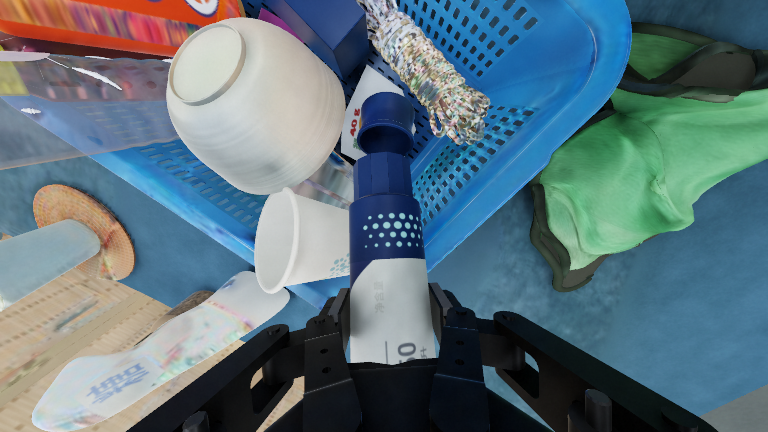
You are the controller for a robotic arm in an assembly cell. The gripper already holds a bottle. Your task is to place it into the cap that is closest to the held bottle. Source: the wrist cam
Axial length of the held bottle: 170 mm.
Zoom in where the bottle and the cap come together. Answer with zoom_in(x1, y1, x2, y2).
zoom_in(130, 0, 560, 430)
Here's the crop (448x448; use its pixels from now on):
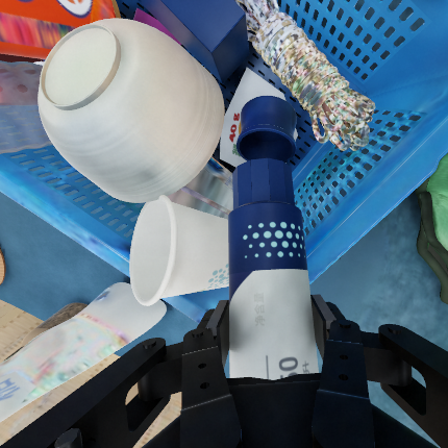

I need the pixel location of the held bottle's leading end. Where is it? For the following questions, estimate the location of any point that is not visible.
[262, 174]

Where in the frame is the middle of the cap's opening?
[265, 149]

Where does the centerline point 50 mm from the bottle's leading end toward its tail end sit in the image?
[266, 243]

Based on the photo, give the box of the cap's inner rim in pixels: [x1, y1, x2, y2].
[239, 130, 292, 165]

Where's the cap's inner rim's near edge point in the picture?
[267, 130]

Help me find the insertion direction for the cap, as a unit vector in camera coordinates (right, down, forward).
[0.07, -0.94, 0.34]

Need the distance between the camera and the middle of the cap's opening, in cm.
20.0 cm

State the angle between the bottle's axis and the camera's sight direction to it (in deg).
61.4°

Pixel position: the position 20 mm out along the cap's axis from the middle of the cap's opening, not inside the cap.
[264, 171]

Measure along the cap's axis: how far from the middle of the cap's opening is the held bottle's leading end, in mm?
31.1 mm

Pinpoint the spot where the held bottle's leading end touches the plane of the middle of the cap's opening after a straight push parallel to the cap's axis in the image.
[265, 138]

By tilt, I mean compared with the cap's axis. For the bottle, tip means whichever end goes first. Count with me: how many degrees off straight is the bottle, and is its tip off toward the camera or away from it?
2.7 degrees, toward the camera.

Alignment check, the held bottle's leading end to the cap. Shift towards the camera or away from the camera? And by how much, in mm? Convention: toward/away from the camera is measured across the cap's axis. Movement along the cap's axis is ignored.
away, 13.7 mm

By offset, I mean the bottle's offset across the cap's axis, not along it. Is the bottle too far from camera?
No

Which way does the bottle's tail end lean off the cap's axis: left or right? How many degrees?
right, 7.5°

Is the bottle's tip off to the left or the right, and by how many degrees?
The left, 7.5°
